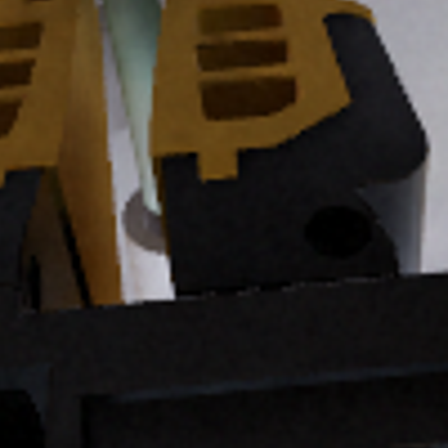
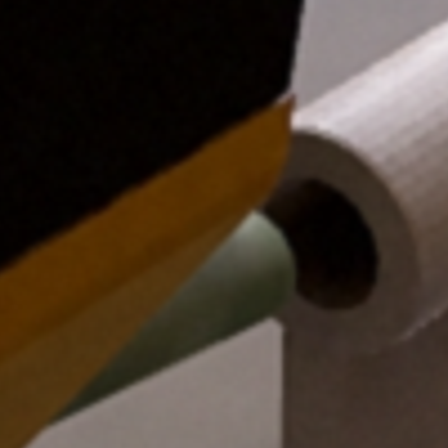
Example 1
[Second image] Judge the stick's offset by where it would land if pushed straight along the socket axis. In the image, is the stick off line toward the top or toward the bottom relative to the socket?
Toward the top
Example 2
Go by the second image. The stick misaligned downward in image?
No
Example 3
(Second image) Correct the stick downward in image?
Yes
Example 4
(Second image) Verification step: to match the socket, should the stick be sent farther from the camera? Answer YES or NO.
YES
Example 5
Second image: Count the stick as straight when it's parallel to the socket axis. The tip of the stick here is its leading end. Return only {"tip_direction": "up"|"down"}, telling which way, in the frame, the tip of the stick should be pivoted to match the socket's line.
{"tip_direction": "up"}
